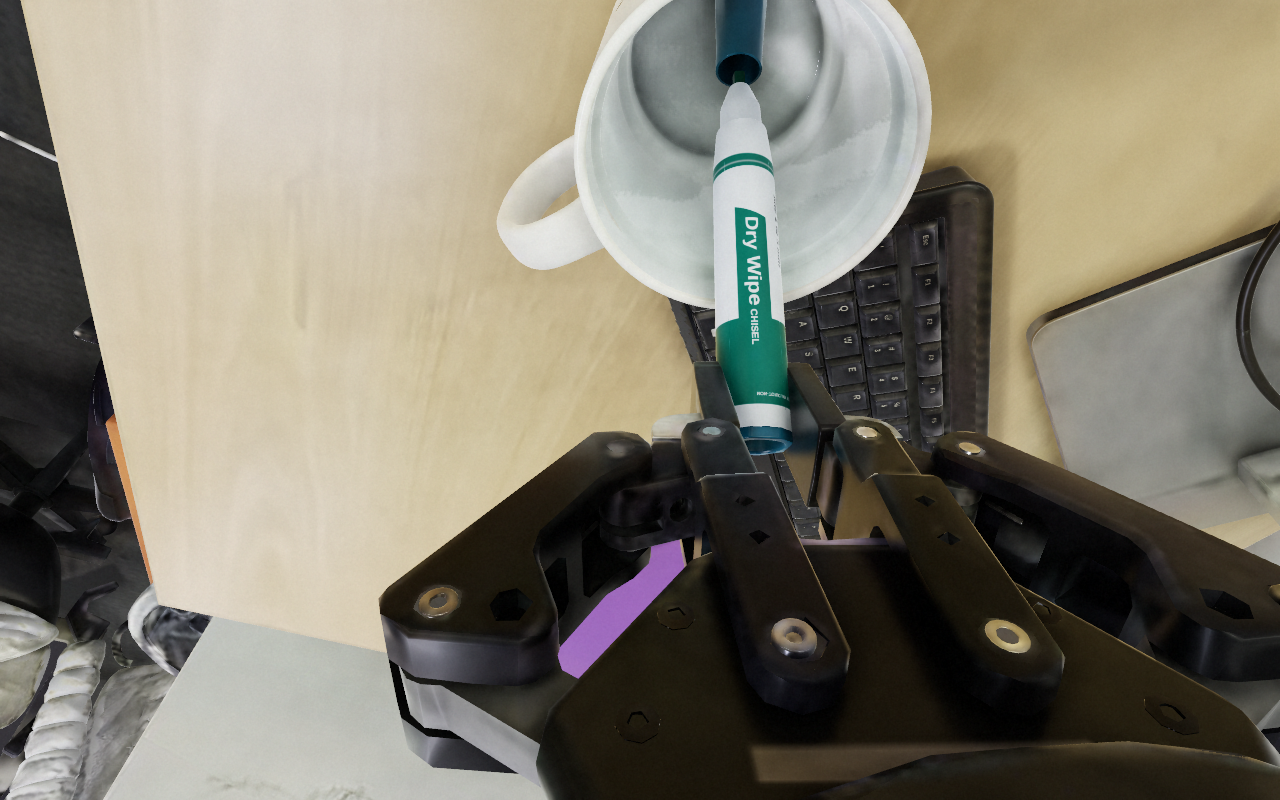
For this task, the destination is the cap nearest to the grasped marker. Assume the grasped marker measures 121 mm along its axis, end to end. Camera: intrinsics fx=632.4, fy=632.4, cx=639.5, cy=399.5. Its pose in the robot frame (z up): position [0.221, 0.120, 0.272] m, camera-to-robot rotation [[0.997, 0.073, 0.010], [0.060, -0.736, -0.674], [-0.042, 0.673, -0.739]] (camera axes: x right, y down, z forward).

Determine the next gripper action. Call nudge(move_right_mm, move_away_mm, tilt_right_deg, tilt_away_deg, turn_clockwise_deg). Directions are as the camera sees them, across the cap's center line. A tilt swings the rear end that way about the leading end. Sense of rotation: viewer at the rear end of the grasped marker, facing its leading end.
nudge(0.2, -0.1, -3, 2, 0)
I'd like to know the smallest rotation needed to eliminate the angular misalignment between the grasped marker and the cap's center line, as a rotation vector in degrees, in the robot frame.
[2, -3, -2]
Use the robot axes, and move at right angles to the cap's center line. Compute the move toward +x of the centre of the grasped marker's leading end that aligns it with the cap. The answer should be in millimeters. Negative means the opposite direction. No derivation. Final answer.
0
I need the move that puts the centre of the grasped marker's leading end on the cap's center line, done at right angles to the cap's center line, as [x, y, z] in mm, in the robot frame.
[0.2, 0.1, 0.1]
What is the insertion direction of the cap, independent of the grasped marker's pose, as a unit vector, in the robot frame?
[0.00, 0.53, -0.85]
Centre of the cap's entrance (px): (738, 70)
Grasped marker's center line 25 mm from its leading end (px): (740, 138)
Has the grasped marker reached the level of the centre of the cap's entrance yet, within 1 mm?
Yes
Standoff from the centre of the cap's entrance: 1 mm
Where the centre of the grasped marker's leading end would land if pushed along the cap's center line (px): (737, 70)
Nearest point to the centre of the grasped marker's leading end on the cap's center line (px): (738, 72)
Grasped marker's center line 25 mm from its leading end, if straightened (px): (735, 140)
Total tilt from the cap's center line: 4°
